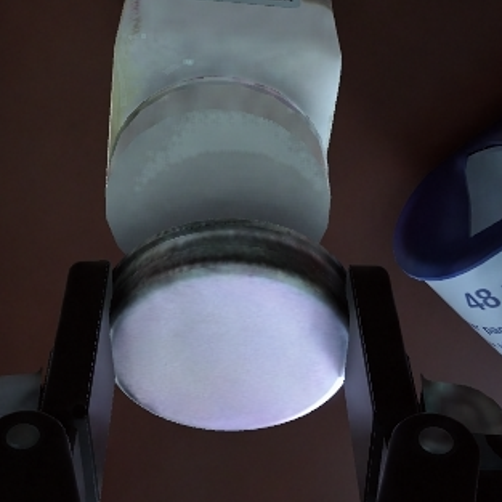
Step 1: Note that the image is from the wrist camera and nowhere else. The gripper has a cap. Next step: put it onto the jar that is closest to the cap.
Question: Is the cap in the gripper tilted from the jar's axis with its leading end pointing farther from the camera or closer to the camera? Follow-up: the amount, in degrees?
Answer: 8° closer

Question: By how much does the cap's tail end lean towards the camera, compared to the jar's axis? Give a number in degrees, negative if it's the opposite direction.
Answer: -8

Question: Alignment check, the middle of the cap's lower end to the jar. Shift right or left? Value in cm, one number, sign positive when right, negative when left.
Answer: -0.24

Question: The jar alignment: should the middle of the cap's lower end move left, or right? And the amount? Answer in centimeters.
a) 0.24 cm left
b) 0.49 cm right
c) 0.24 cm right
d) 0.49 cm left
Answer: a

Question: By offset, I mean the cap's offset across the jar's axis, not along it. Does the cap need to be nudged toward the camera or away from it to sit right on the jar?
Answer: Toward it

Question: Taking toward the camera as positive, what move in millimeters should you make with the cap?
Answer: 18.3 mm
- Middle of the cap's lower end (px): [229, 309]
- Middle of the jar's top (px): [217, 207]
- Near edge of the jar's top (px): [218, 108]
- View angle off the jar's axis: 34°
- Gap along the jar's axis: 0.47 cm
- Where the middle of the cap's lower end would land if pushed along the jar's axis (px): [229, 292]
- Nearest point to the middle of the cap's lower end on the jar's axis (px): [216, 223]
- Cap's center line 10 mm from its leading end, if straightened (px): [228, 346]
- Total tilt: 8°
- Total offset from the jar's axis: 1.84 cm
